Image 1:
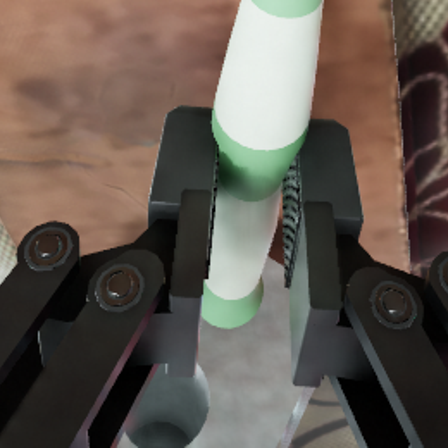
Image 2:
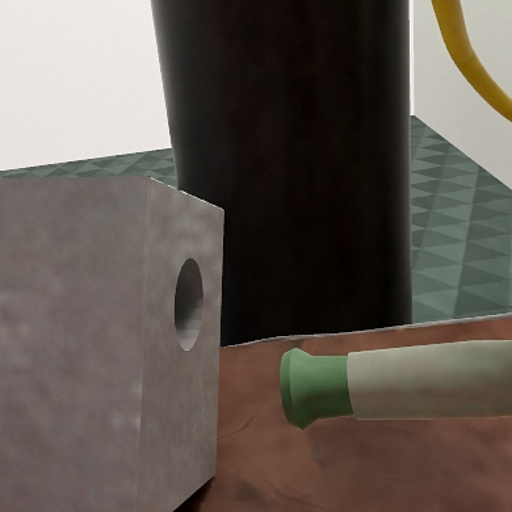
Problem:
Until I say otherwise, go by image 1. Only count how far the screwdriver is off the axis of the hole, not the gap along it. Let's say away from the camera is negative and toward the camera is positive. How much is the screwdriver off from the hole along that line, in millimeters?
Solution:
-12.0 mm

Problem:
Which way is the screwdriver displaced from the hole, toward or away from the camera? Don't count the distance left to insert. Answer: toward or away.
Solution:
away

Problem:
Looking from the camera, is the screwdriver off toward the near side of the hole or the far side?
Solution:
Far side

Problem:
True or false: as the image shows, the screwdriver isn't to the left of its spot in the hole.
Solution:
True

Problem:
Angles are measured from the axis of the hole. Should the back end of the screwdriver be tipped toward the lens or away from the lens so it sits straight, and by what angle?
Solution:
Away from the lens, 9°
